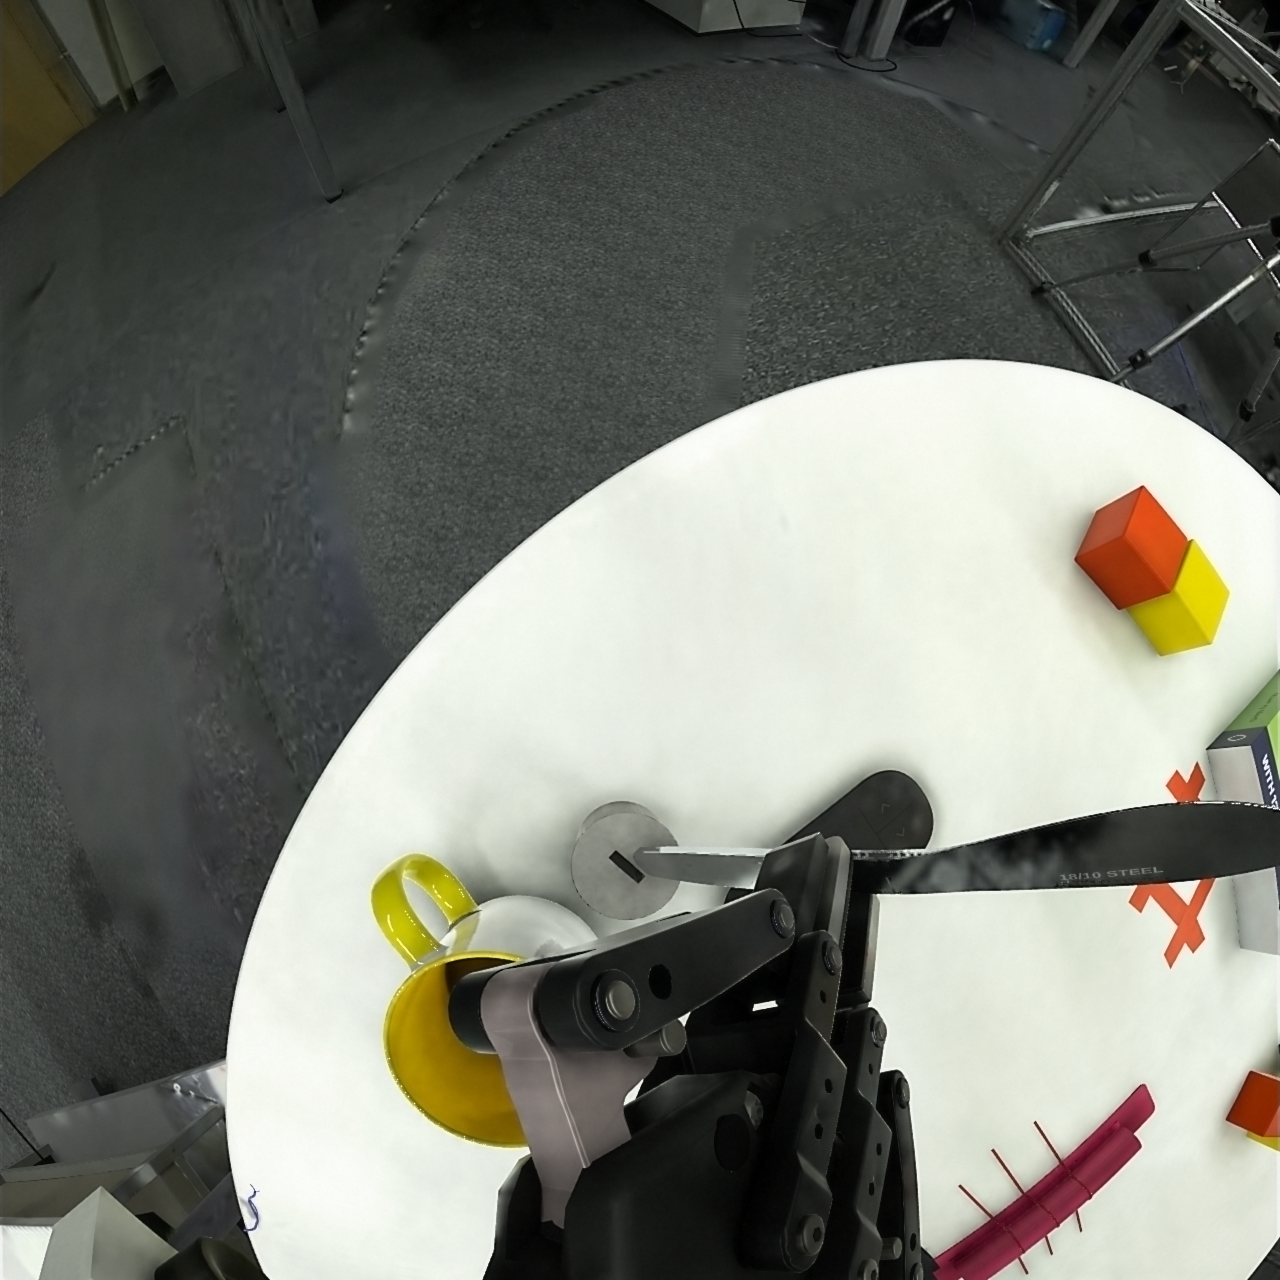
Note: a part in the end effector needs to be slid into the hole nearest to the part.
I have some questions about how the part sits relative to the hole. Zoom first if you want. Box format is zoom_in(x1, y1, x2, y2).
zoom_in(540, 780, 750, 990)
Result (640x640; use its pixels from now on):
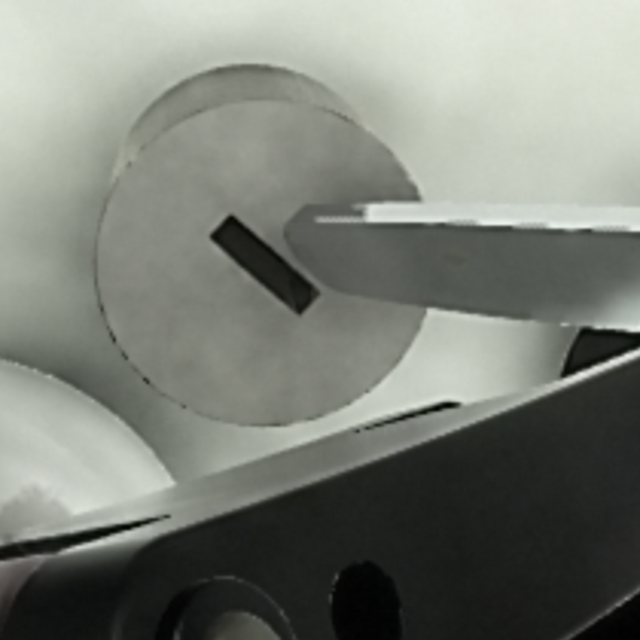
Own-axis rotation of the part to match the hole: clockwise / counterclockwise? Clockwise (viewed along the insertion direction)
Counterclockwise
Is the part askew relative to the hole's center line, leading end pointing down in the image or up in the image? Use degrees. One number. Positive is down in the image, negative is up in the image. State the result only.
6
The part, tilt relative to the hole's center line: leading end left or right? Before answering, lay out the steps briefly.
Leading end at (304, 247)
50 mm back along its center line: (564, 264)
If it were straight, that would be at (334, 330)
The difference has a component of 238.2 px right
At about 9.78 px/mm, that's 238.2 / 9.78 = 24.4 mm
Its tail end leans asin(24.4 / 50) = 29° that way, so its leading end points left
Final answer: Left
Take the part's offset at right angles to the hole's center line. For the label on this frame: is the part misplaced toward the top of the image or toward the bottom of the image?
Top
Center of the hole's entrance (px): (265, 265)
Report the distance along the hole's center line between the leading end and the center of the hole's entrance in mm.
Unclear when looking along the axis: roughly 0 to 26 mm. A side view would settle it.
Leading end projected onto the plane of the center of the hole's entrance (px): (302, 243)
